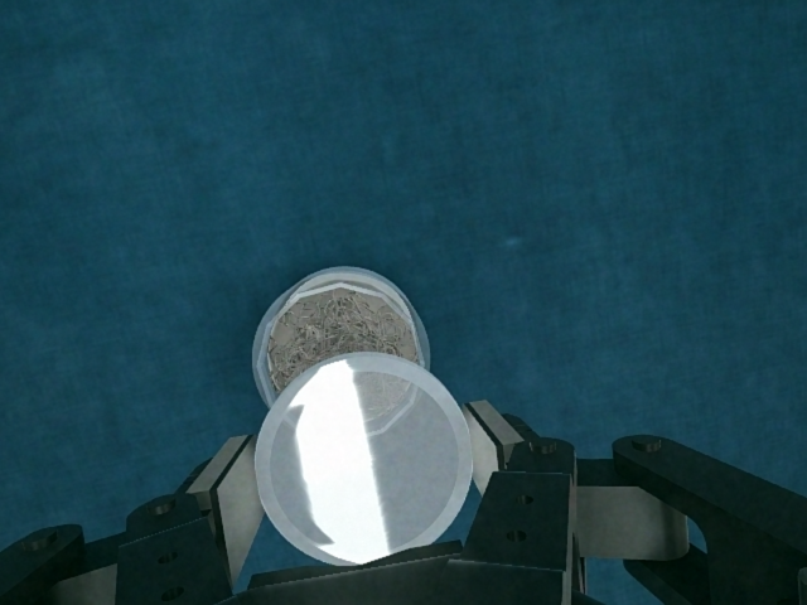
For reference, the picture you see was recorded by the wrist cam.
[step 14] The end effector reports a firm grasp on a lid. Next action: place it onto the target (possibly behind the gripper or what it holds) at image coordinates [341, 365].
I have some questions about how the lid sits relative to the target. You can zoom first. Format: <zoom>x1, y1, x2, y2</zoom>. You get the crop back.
<zoom>130, 150, 570, 590</zoom>
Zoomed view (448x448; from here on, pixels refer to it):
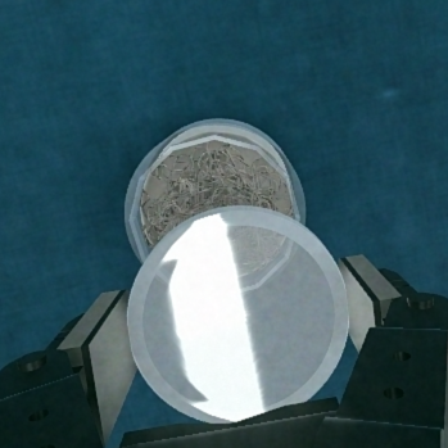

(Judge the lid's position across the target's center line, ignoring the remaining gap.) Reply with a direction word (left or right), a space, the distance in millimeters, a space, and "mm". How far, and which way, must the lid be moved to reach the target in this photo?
left 9.1 mm

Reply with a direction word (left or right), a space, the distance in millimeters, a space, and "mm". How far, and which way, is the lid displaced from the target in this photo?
right 9.1 mm

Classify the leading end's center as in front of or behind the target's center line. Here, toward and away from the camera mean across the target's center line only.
behind

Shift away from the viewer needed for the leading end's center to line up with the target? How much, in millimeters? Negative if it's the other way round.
-19.8

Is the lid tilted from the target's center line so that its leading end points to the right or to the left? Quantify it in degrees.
0°

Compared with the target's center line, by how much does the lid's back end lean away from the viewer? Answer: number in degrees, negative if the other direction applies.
-5

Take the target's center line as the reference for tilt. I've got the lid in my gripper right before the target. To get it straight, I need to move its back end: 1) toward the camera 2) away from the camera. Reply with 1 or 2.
2

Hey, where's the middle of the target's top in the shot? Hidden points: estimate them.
(215, 219)

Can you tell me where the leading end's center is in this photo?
(240, 310)

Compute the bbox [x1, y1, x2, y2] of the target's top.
[130, 135, 299, 298]

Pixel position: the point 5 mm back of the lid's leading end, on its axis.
(240, 317)

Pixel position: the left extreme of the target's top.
(129, 214)

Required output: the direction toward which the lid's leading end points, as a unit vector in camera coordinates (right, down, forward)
[-0.09, -0.08, 0.99]

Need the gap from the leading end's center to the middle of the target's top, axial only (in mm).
20.5

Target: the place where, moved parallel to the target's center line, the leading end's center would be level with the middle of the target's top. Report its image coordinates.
(240, 280)

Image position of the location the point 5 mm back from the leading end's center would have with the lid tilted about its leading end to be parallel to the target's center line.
(240, 318)

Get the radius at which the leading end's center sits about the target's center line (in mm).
21.8
